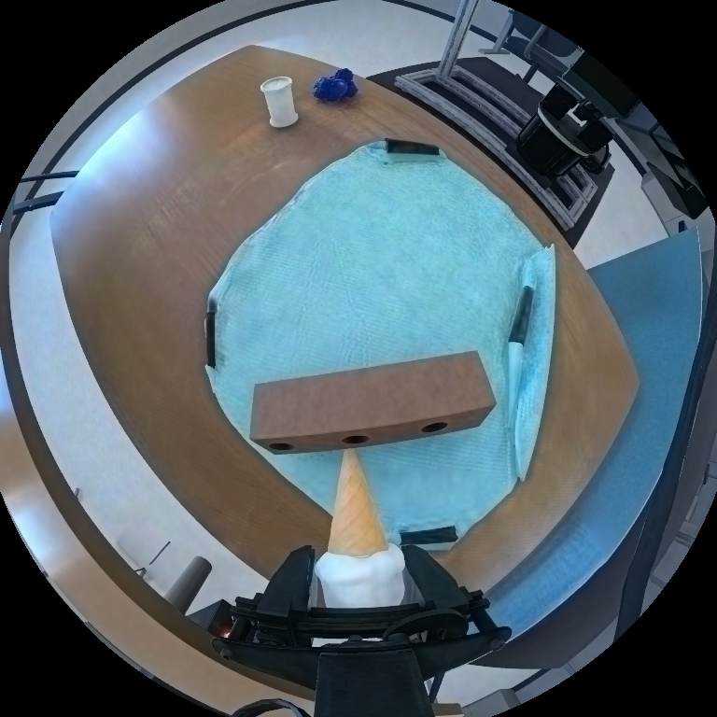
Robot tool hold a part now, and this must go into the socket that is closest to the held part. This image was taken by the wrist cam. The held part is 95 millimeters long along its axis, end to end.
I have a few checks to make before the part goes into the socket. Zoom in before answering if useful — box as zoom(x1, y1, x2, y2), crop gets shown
zoom(300, 410, 450, 560)
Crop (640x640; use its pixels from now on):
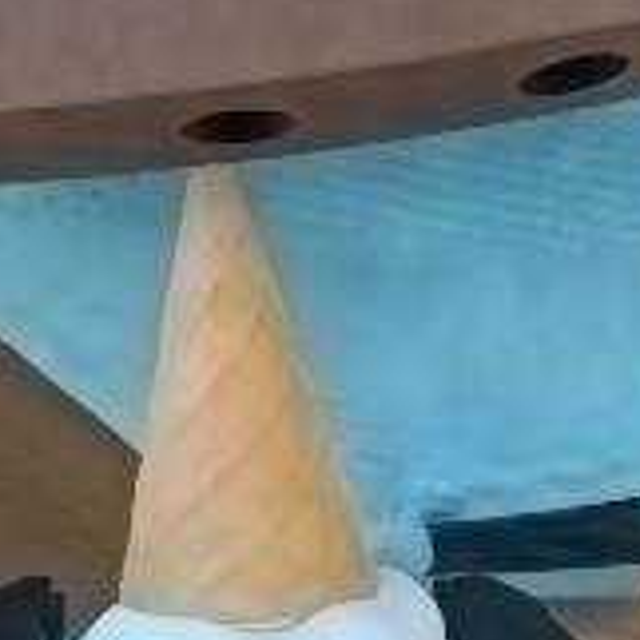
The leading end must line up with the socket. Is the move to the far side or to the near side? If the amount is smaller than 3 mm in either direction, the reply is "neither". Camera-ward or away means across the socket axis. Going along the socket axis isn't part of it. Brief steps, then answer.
Leading end at (210, 164), socket at (239, 127)
Gap along the axis ≈ 4.0 mm
Pushed straight in, it lands at (208, 134)
Its miss has a component of 4.0 px to the far side
Scale that way ≈ 2.35 px/mm
Offset = 4.0 / 2.35 = 1.7 mm
So: neither
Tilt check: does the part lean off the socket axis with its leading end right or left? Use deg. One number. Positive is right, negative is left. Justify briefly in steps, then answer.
Leading end at (210, 164)
50 mm back along its center line: (247, 573)
If it were straight, that would be at (248, 575)
The difference has a component of 0.9 px left
At about 9.02 px/mm, that's 0.9 / 9.02 = 0.1 mm
Its tail end leans asin(0.1 / 50) = 0° that way
So: 0
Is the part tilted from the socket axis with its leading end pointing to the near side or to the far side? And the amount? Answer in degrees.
near side, 2°
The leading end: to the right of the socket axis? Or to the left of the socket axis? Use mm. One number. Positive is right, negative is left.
-3.8
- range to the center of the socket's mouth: 13.8 cm
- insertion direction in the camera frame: [-0.09, -0.82, 0.57]
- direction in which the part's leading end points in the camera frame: [-0.09, -0.84, 0.54]
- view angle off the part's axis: 77°
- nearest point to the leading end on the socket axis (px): (242, 158)
